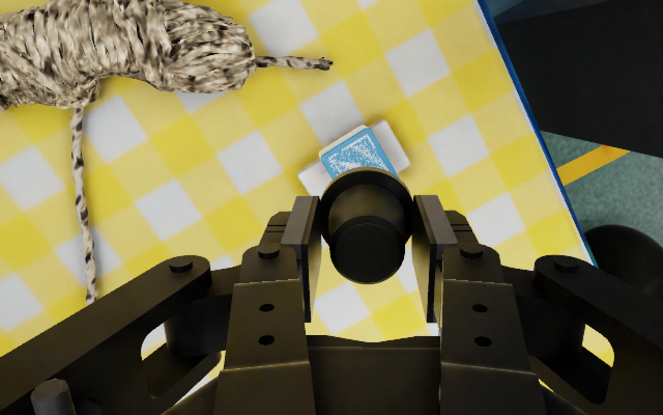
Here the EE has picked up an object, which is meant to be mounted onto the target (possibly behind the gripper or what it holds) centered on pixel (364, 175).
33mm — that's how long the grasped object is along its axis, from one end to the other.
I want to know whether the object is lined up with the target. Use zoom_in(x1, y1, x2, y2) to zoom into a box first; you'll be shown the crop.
zoom_in(160, 10, 470, 320)
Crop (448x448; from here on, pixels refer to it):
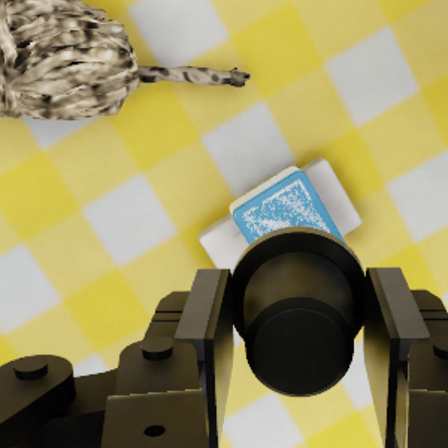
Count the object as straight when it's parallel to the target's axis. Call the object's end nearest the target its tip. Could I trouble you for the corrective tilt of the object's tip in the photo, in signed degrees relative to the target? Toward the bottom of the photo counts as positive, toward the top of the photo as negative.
+4.5°
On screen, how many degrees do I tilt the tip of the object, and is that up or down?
4.5°, down
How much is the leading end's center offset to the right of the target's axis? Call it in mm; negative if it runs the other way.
-17.2
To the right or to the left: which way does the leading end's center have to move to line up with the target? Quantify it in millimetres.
right, 17.2 mm
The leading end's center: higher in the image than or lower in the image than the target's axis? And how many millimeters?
higher, 9.8 mm
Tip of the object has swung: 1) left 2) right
2
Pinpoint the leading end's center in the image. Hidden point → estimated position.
[298, 291]
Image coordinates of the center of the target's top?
[295, 239]
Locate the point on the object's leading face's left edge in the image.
[229, 289]
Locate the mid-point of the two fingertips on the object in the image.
[298, 323]
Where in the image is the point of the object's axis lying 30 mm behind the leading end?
[299, 345]
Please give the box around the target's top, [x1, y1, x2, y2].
[229, 166, 359, 308]
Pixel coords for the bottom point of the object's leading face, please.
[296, 353]
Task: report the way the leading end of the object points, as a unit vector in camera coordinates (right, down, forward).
[0.05, -0.33, 0.94]
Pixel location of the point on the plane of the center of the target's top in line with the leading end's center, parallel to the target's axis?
[249, 213]
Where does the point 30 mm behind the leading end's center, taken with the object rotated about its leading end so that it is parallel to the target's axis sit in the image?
[324, 333]
